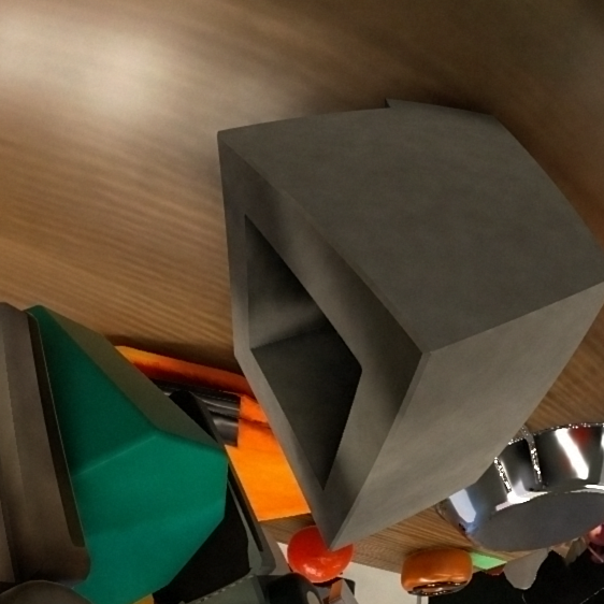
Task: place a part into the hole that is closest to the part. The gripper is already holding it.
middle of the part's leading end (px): (157, 417)
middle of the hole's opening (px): (289, 354)
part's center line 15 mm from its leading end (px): (81, 453)
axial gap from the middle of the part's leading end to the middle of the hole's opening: 27 mm
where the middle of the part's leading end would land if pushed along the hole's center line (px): (295, 373)

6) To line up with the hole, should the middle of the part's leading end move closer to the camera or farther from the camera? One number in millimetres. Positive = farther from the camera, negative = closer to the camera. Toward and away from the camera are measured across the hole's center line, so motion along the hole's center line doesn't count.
0

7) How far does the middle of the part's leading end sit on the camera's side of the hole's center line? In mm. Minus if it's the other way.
0

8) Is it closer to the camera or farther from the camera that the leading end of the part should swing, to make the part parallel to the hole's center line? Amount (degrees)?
closer, 20.4°

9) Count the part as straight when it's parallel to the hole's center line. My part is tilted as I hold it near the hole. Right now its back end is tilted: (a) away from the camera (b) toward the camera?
b

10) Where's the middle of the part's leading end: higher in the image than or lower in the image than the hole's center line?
lower

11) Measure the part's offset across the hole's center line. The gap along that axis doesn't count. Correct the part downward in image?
No

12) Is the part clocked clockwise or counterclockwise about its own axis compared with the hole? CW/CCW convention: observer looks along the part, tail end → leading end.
counterclockwise

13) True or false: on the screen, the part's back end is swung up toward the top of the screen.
False

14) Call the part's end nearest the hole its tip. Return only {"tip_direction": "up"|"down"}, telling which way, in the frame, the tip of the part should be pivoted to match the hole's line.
{"tip_direction": "down"}
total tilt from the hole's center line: 21.6°
